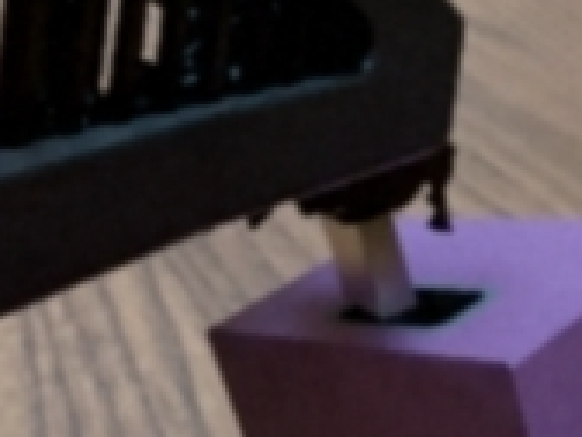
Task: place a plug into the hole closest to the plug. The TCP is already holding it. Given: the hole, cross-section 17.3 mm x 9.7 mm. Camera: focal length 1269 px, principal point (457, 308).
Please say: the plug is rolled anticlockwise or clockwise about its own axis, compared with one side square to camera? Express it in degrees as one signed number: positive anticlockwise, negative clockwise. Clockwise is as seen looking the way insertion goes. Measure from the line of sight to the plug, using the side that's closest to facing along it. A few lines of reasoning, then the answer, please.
Across its leading end, its midline runs from (362, 307) to (397, 293)
Square to the camera, that would run from (361, 305) to (398, 294)
So it's rolled about 18° anticlockwise
Answer: +18
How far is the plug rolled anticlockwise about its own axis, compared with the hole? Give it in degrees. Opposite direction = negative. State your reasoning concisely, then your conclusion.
Across its leading end, its midline runs from (362, 307) to (397, 293)
Matched to the hole, that would run from (366, 308) to (393, 292)
So it's rolled about 22° clockwise
Answer: -22
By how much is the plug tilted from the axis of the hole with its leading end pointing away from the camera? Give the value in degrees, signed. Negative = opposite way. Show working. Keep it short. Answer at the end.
If it were straight, the plug would be seen about 71° from end-on
It's seen about 71° from end-on
Its back end leans 71 - 71 = 0°
Answer: 0
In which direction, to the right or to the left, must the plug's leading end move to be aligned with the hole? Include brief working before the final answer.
Leading end at (380, 300), hole at (410, 305)
Gap along the axis ≈ 1.4 mm
Pushed straight in, it lands at (383, 311)
Its miss has a component of 27.5 px to the left
Scale that way ≈ 8.72 px/mm
Offset = 27.5 / 8.72 = 3.2 mm
Answer: Right
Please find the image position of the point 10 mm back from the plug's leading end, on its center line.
(356, 218)
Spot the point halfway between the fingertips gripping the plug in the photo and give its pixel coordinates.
(375, 80)
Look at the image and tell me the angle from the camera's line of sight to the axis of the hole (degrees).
70°
